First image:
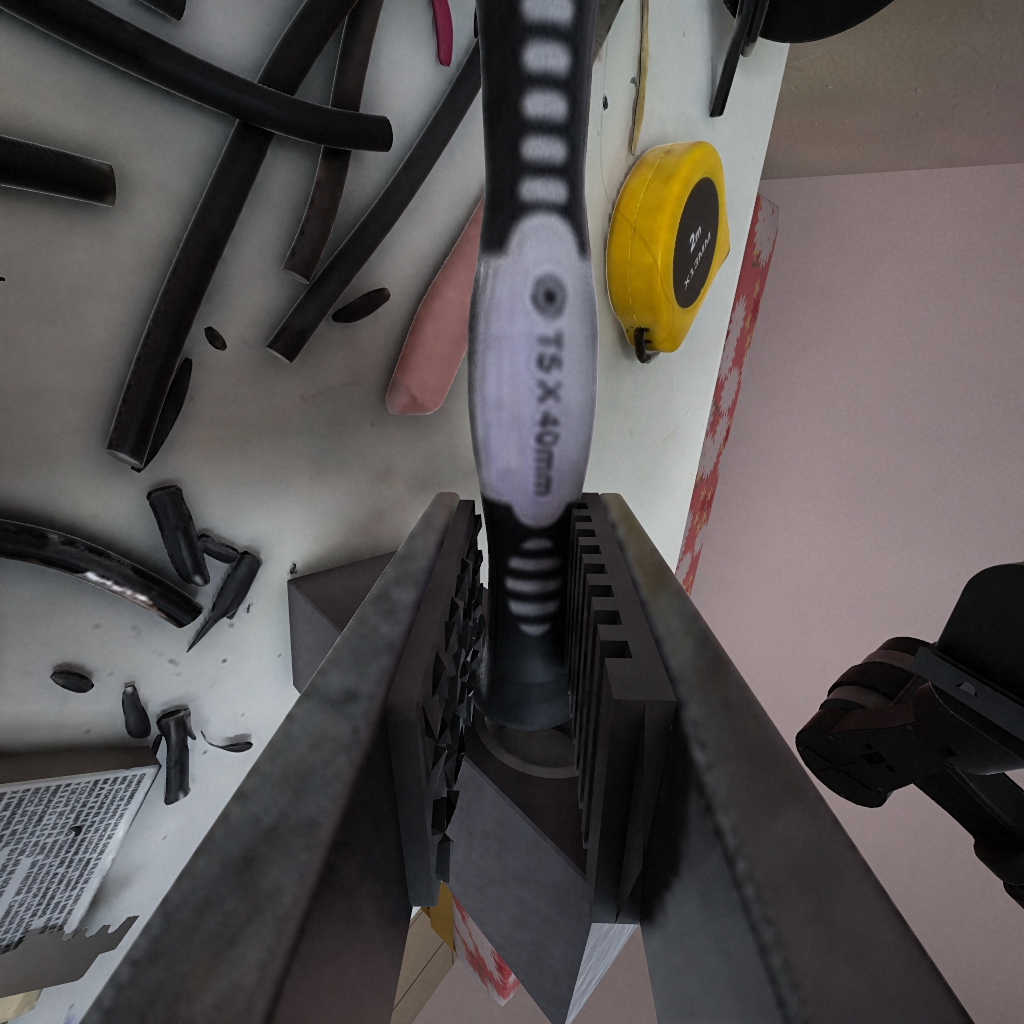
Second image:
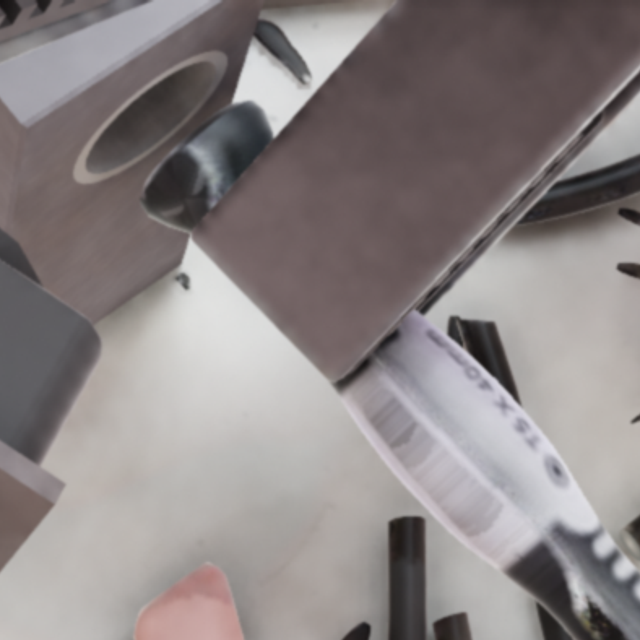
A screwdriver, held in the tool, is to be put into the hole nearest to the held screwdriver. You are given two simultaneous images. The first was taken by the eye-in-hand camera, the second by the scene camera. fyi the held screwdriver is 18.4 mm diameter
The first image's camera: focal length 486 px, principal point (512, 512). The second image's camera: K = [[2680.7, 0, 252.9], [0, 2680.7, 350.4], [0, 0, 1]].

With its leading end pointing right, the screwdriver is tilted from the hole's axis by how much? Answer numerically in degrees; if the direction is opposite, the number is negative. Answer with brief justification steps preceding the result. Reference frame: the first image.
Leading end at (528, 693)
50 mm back along its center line: (533, 362)
If it were straight, that would be at (578, 365)
The difference has a component of 44.1 px left
At about 8.23 px/mm, that's 44.1 / 8.23 = 5.4 mm
Its rear end leans asin(5.4 / 50) = 6° that way, so its leading end points right
So: 6
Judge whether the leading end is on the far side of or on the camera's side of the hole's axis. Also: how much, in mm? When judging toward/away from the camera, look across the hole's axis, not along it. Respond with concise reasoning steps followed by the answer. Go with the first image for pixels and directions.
The first image: leading end at (528, 693), hole at (543, 717)
The second image: leading end at (189, 144), hole at (151, 118)
Let g be the gap along the axis, d the offset away from the first image's camera, and s the offset to the right in the first image
s ≈ -3.1 mm
In the first image it looks 2.9 mm out along the axis: 0.74 g + 0.68 d + 0.02 s = 2.9
In the second image it looks 1.5 mm across the axis (right is positive): -0.97 d - 0.24 s = 1.5
Solving: g = 4.7 mm, d = -0.8 mm
So: camera's side, 0.8 mm
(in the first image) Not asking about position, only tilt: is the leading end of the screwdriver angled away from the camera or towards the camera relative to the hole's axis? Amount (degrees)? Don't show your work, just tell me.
away, 1°
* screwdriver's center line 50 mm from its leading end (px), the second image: (479, 459)
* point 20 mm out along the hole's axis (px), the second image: (258, 246)
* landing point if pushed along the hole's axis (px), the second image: (164, 115)
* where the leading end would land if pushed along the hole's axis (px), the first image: (524, 716)
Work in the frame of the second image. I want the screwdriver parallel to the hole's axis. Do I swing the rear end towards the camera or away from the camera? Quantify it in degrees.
towards, 6°
